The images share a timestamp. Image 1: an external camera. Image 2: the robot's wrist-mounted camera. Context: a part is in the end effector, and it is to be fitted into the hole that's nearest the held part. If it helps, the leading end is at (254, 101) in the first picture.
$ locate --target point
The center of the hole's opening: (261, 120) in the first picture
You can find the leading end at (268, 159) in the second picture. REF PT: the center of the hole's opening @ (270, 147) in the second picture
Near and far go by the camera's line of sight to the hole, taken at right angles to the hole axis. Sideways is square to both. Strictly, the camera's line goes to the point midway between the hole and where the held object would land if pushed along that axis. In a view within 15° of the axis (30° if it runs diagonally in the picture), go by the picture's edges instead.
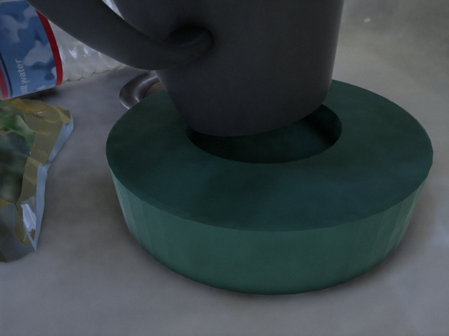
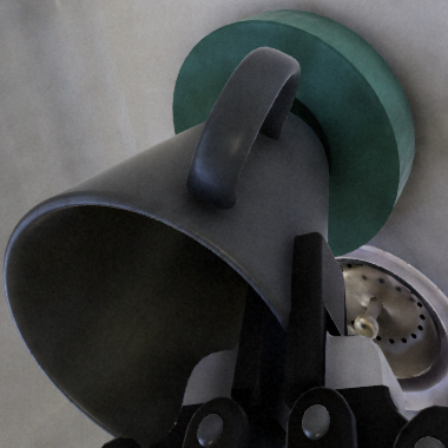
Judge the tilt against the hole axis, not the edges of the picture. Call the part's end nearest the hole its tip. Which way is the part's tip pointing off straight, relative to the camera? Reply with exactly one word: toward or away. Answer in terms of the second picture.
away
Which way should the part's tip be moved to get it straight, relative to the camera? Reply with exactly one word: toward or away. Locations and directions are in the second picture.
toward
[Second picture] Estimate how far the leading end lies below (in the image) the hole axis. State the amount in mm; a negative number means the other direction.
3.6
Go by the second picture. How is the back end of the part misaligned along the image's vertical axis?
Tilted down
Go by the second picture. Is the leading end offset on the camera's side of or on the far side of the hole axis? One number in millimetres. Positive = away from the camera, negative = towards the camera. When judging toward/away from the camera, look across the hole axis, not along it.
-0.6
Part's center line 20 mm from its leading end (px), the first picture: (244, 52)
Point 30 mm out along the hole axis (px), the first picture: (263, 44)
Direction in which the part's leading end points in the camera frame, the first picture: [0.23, 0.81, 0.55]
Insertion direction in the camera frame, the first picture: [0.04, 0.82, 0.57]
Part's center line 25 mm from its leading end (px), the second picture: (247, 189)
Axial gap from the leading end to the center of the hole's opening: 7.5 mm
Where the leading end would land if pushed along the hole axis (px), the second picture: (276, 152)
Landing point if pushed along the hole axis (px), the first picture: (253, 118)
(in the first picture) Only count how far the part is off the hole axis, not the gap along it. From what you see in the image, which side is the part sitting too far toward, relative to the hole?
The left
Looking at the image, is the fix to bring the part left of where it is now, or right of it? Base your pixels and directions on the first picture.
The fix is to bring it right.
